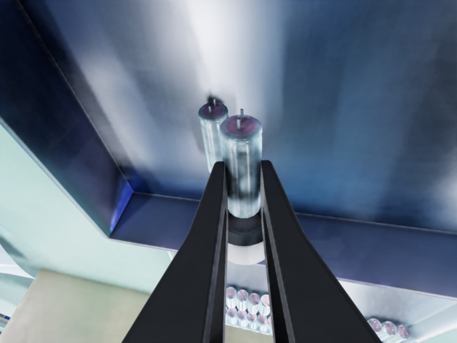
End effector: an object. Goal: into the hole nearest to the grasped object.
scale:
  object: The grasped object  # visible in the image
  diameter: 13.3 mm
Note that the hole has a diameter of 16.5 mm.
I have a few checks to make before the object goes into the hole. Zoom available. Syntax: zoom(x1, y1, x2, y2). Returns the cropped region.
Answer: zoom(190, 110, 340, 260)
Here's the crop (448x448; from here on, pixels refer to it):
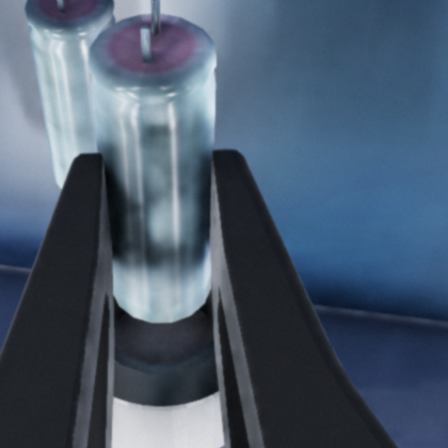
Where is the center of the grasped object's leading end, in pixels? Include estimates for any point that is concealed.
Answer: [161, 286]
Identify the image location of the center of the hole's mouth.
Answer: [161, 310]
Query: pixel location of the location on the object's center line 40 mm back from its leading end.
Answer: [151, 49]
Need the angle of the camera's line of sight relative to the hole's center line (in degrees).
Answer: 32°
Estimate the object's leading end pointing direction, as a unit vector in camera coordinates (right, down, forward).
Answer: [0.06, 0.70, 0.71]
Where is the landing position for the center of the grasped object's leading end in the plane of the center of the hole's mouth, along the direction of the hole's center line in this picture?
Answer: [161, 296]
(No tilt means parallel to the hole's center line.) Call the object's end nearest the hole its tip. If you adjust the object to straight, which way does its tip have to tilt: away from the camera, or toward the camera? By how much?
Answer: Away from the camera, 5 degrees
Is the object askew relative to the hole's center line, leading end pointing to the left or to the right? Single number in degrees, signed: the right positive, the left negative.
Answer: -1
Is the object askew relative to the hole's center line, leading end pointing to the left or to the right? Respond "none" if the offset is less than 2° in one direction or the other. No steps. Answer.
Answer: none
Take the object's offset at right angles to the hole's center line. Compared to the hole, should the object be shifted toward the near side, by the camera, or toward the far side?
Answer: Toward the near side, 2.1 mm.
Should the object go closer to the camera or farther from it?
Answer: Closer
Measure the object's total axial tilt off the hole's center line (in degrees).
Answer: 5°
